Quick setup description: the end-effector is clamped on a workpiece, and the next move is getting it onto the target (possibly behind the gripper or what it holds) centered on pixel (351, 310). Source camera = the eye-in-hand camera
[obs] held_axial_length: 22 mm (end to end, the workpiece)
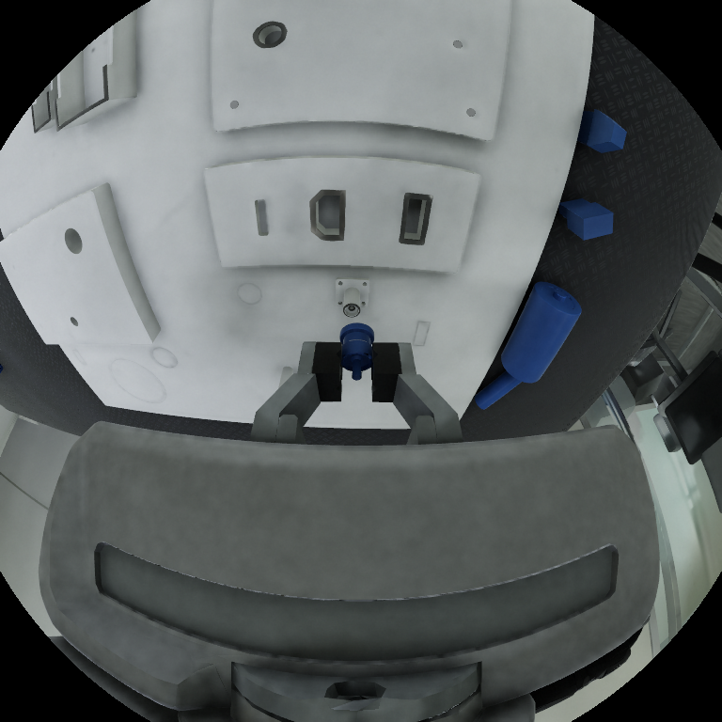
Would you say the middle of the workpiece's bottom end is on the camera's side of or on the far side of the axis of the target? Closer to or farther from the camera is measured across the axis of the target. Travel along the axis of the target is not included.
camera's side

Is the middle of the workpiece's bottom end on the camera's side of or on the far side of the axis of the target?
camera's side

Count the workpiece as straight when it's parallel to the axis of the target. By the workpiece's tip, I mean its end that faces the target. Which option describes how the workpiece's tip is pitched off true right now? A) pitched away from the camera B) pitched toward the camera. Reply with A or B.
B
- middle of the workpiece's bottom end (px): [357, 333]
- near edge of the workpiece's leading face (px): [357, 321]
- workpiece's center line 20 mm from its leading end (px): [356, 373]
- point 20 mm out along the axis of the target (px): [351, 338]
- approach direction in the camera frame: [-0.01, -0.73, 0.69]
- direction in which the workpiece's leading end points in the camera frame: [0.00, -0.81, 0.59]

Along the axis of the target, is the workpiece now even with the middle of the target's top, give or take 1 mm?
no
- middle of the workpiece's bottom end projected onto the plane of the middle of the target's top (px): [357, 305]
